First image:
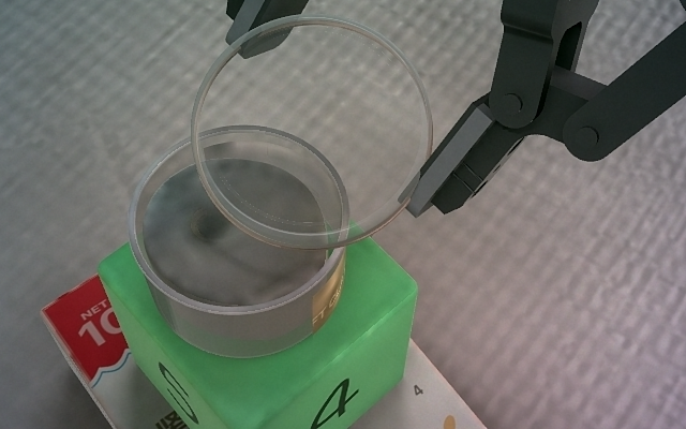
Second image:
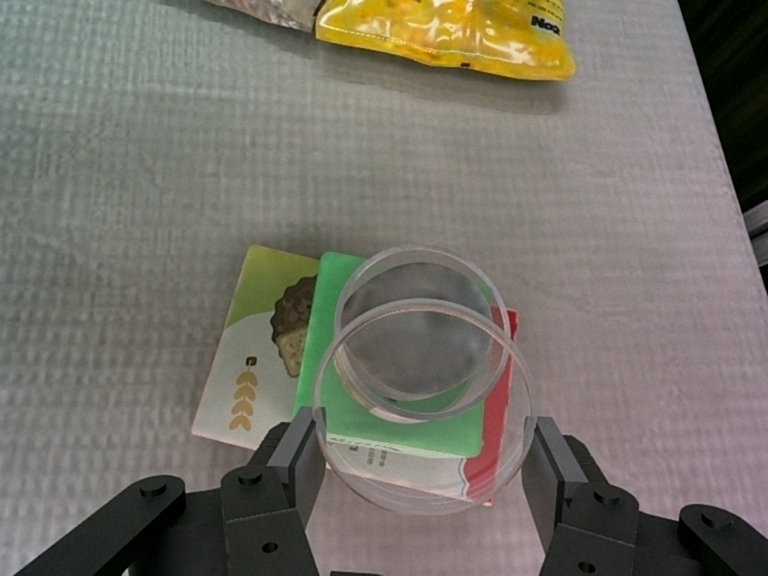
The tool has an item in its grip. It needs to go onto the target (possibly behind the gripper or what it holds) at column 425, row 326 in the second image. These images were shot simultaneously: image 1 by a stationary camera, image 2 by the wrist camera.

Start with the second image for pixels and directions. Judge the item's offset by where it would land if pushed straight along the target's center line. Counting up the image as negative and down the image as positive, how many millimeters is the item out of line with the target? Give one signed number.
+25.1 mm

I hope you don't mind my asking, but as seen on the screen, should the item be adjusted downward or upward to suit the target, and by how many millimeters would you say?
Upward, 25.1 mm

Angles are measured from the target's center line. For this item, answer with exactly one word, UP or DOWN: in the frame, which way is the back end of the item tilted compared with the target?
UP

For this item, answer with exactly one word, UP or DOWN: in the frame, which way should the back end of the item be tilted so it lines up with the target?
DOWN

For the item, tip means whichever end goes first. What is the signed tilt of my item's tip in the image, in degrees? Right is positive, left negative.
10°

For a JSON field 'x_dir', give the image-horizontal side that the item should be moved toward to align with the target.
right
